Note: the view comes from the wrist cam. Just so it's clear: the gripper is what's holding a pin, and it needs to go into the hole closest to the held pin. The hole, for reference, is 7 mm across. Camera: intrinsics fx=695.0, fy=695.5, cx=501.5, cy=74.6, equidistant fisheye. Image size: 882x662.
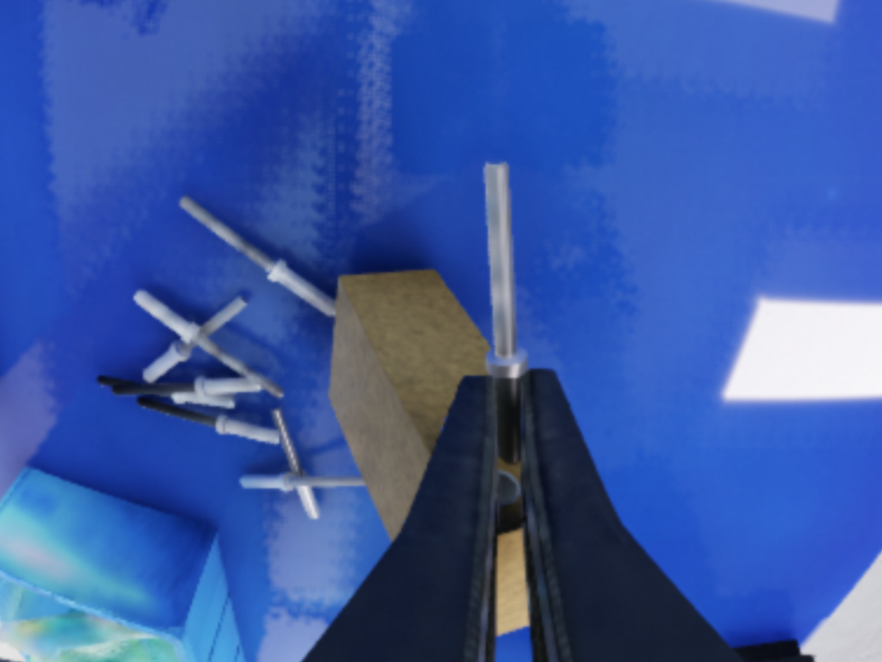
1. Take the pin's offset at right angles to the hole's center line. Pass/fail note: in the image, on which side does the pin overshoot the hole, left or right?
Right

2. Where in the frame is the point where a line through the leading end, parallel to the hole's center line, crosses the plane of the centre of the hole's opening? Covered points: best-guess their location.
[500, 499]

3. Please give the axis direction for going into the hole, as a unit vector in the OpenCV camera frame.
[-0.18, 0.95, 0.25]

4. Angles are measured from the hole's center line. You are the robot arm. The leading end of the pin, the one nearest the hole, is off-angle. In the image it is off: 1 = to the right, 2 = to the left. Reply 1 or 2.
1

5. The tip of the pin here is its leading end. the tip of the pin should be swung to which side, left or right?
left

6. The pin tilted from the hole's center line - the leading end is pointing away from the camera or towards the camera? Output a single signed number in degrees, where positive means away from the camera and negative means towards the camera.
-5

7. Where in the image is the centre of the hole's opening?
[496, 486]

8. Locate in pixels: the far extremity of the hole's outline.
[500, 472]

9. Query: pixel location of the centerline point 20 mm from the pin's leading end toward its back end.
[506, 351]

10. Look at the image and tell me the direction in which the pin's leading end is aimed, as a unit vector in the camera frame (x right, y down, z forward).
[0.05, 0.99, 0.12]

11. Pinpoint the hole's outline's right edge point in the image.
[516, 492]

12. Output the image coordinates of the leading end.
[512, 459]

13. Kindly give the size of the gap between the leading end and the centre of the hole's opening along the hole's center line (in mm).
10.1

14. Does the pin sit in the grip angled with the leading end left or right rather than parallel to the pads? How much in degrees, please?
2° right
